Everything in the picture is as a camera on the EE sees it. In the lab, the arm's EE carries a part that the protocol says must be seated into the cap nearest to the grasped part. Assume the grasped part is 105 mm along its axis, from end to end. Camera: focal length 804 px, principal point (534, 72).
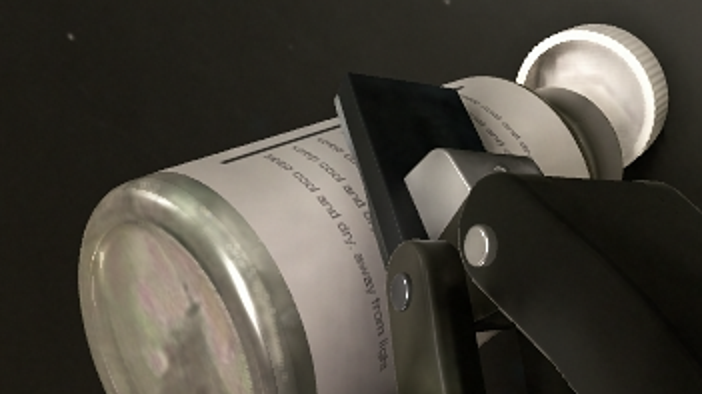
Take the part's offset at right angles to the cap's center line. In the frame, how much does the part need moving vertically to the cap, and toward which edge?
9.1 mm, toward the top edge

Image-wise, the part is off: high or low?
Low

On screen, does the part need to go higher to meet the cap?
Yes

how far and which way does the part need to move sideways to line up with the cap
0.9 mm left

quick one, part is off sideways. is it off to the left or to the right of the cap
to the right

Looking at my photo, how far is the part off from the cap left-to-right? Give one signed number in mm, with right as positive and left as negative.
+0.9 mm

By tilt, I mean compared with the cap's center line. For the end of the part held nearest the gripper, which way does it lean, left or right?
left

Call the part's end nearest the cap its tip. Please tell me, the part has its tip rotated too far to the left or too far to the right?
Too far to the right.
